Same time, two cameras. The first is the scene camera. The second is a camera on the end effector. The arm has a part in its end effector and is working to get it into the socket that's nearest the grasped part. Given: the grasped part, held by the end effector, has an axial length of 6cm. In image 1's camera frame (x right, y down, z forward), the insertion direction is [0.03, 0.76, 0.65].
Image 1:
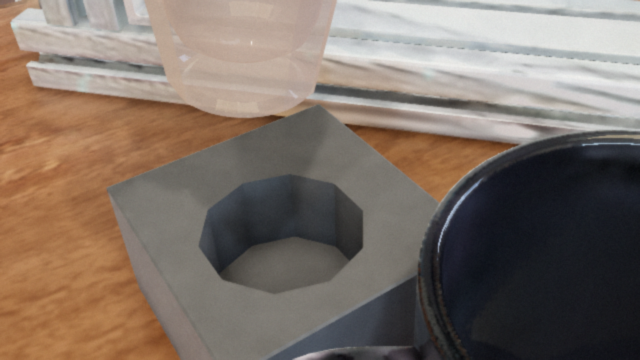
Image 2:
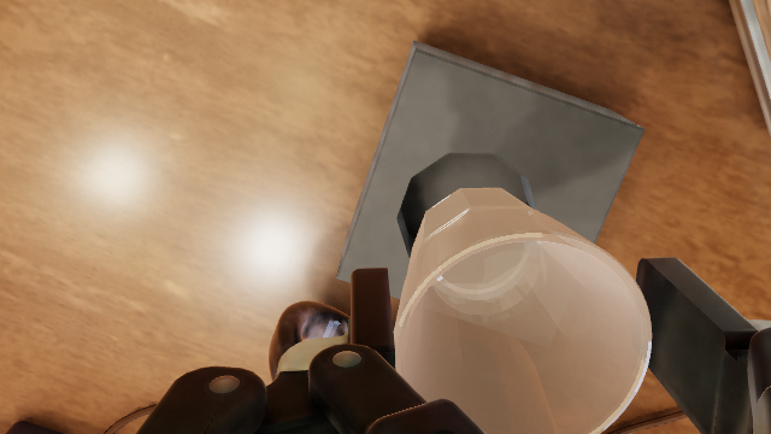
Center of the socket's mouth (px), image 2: (467, 219)
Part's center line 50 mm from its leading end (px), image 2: (513, 332)
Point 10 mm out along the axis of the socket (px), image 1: (280, 202)
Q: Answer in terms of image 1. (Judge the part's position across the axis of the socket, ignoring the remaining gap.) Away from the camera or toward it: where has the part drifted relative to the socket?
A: Away from it
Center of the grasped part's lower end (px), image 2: (476, 245)
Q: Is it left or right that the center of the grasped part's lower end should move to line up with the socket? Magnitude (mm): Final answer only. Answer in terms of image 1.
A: Right, 6 mm
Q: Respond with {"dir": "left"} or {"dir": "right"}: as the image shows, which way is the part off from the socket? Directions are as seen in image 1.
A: {"dir": "left"}
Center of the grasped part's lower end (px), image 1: (244, 78)
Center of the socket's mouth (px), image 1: (282, 228)
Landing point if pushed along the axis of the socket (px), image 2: (463, 201)
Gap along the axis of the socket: 48 mm
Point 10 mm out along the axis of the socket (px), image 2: (470, 228)
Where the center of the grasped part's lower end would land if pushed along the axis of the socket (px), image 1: (262, 221)
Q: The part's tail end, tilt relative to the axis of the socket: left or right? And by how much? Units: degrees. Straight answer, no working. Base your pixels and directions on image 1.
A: Right, 6°
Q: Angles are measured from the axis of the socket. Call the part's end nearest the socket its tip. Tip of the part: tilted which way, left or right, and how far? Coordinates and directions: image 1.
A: 6° to the left
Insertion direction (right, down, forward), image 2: [0.02, -0.27, 0.96]
